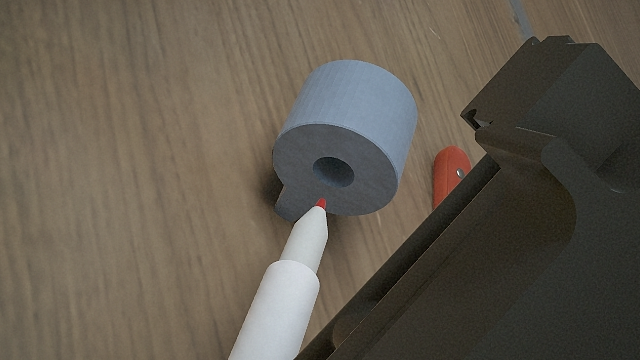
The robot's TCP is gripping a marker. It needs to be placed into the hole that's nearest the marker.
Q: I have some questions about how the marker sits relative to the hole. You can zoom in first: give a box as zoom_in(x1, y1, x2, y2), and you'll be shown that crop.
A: zoom_in(270, 140, 440, 310)
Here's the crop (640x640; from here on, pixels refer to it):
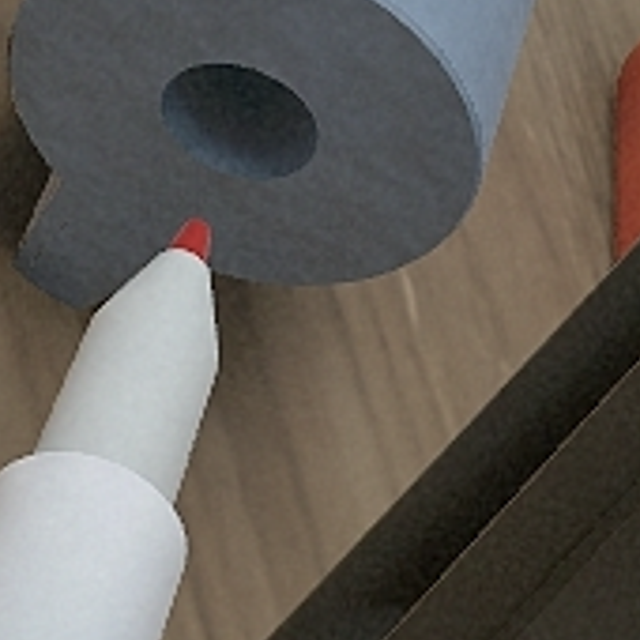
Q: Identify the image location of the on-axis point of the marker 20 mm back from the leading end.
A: (143, 371)
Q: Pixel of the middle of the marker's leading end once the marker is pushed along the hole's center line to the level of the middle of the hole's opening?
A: (237, 124)
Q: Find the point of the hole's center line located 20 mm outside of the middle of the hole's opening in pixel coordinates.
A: (174, 289)
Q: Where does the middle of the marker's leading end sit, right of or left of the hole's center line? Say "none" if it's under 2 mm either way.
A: none
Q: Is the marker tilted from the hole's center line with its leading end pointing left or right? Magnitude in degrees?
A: 0°
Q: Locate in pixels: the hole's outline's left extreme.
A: (162, 92)
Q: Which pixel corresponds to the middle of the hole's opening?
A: (239, 122)
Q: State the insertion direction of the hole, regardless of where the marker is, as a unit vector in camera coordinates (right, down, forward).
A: [0.28, -0.71, 0.65]
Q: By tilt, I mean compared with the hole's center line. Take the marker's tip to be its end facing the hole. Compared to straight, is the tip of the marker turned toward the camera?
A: No
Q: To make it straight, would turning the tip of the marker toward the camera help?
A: Yes
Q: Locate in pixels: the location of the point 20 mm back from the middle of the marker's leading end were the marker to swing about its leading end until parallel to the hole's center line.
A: (130, 402)
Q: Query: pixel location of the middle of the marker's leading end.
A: (199, 223)
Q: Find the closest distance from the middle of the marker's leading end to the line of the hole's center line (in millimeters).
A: 0
